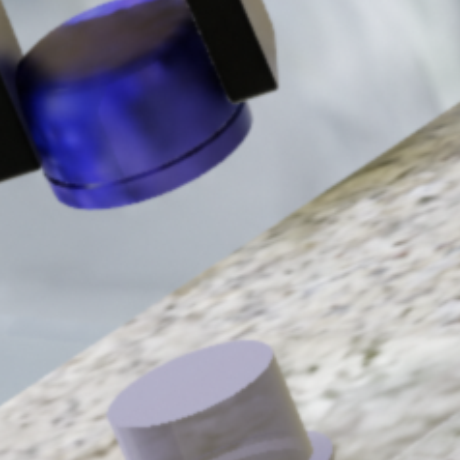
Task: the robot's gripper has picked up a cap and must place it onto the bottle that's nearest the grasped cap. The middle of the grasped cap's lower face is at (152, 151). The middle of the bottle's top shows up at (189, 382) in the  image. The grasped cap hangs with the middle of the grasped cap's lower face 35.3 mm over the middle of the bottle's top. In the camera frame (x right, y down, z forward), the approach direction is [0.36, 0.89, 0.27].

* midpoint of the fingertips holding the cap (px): (135, 112)
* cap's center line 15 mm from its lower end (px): (114, 62)
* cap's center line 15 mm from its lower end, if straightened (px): (113, 57)
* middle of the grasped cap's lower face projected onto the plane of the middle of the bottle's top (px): (240, 367)

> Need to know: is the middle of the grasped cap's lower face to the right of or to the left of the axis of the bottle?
right

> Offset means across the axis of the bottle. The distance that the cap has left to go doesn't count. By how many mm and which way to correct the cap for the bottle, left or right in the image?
8 mm left

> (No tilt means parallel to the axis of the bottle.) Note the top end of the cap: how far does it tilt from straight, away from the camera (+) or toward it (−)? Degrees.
-7°

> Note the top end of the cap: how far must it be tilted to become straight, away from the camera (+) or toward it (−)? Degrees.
7°

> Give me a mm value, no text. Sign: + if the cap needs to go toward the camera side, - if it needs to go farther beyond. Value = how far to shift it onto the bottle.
-2

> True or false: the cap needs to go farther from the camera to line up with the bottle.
True

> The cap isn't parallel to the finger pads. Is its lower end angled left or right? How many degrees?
right, 1 degree
